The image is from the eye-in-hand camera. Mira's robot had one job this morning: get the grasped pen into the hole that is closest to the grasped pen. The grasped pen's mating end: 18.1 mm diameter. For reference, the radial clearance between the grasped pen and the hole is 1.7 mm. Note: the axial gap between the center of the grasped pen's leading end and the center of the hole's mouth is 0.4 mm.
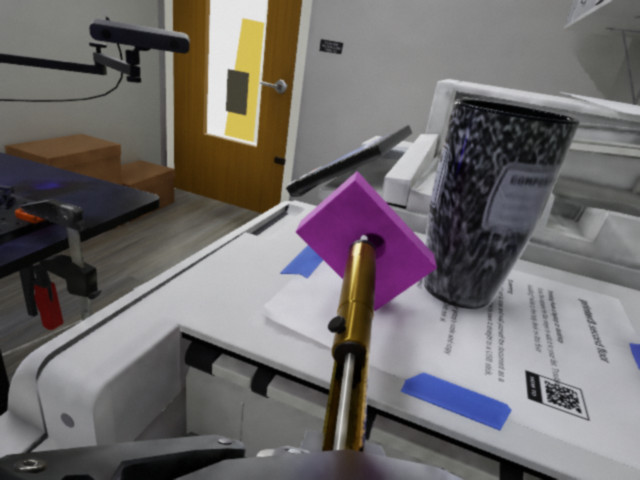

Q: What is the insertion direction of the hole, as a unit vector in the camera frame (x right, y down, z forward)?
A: [0.14, -0.41, 0.90]
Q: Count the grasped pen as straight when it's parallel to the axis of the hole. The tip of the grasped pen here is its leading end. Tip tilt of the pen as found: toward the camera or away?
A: As found, the tip is tilted 2.9° toward the camera.
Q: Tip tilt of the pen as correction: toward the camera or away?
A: As correction, the tip should be tilted 2.9° away from the camera.
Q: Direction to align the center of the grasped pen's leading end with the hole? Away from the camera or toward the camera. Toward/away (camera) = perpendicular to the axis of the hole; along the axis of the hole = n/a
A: Away
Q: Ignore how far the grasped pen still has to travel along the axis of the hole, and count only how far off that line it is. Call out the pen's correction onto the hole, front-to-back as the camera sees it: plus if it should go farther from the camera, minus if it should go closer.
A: +6.4 mm
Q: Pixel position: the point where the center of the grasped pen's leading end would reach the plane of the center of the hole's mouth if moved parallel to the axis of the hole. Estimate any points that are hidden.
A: (364, 238)
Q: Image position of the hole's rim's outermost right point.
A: (386, 248)
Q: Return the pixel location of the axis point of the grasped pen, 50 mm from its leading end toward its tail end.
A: (359, 274)
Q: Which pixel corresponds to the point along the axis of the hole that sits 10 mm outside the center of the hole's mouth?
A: (370, 252)
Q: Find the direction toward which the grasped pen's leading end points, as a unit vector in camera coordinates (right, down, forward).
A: [0.15, -0.45, 0.88]
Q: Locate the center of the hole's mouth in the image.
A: (371, 246)
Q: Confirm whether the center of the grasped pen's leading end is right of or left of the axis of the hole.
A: Left
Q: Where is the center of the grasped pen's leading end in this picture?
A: (364, 238)
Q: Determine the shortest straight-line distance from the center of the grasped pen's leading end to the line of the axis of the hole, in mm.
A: 8.6 mm
